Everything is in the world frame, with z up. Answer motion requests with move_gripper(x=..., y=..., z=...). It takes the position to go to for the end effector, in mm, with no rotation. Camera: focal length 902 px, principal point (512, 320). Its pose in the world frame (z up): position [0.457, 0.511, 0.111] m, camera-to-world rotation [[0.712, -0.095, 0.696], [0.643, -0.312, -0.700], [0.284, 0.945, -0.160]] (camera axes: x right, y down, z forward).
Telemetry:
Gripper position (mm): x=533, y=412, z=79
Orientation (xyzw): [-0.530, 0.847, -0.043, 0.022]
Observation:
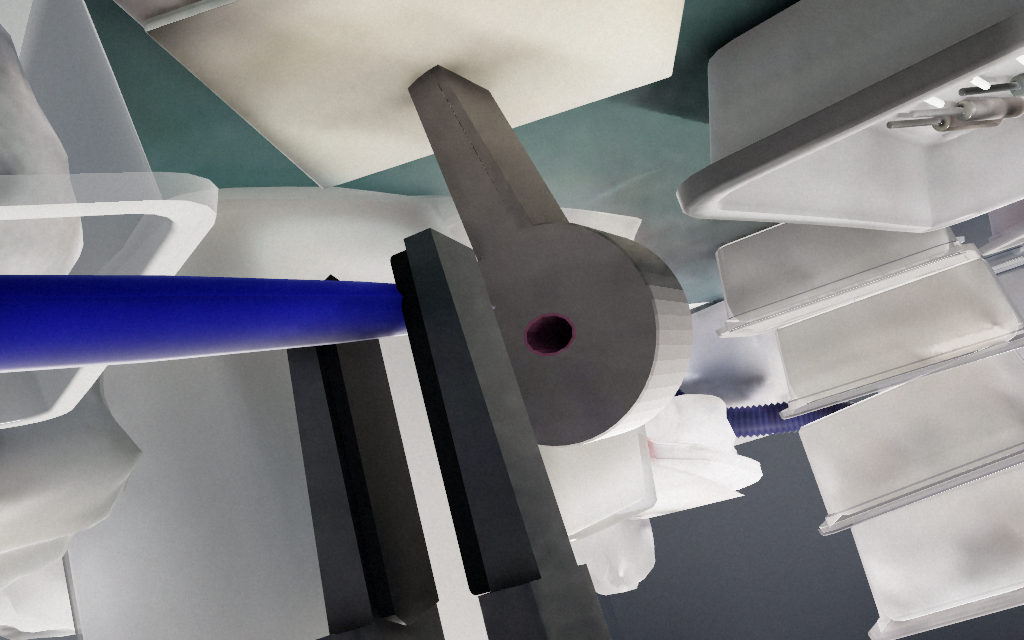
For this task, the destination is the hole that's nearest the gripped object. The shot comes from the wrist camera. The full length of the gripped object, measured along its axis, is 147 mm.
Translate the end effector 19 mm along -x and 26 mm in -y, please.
move_gripper(x=514, y=386, z=79)

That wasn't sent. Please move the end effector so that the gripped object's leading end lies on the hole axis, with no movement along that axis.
move_gripper(x=532, y=410, z=84)
